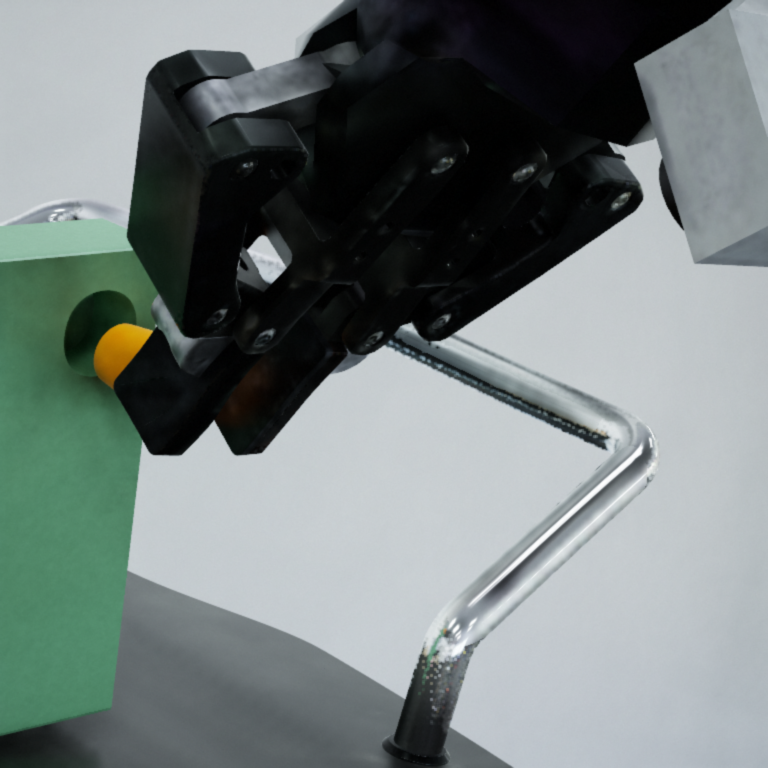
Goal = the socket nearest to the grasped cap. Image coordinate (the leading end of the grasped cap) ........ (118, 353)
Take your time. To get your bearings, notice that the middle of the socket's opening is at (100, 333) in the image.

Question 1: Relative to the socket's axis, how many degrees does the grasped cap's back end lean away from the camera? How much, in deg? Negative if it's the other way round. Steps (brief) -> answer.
If it were straight, the grasped cap would be seen about 42° from end-on
It's seen about 44° from end-on
Its back end leans 44 - 42 = 2° further from the camera, so its leading end points nearer to the camera
Answer: 2

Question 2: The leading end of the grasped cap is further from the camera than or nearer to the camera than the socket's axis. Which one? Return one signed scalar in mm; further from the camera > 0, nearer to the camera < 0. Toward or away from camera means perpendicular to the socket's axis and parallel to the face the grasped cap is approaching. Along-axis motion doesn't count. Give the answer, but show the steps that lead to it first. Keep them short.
Leading end at (118, 353), socket at (100, 333)
Gap along the axis ≈ 2.2 mm
Pushed straight in, it lands at (112, 350)
Its miss has a component of 17.9 px further from the camera
Scale that way ≈ 3.23 px/mm
Offset = 17.9 / 3.23 = 5.5 mm
Answer: 5.5
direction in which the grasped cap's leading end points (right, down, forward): [-0.69, -0.32, 0.65]
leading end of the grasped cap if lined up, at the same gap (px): (106, 336)
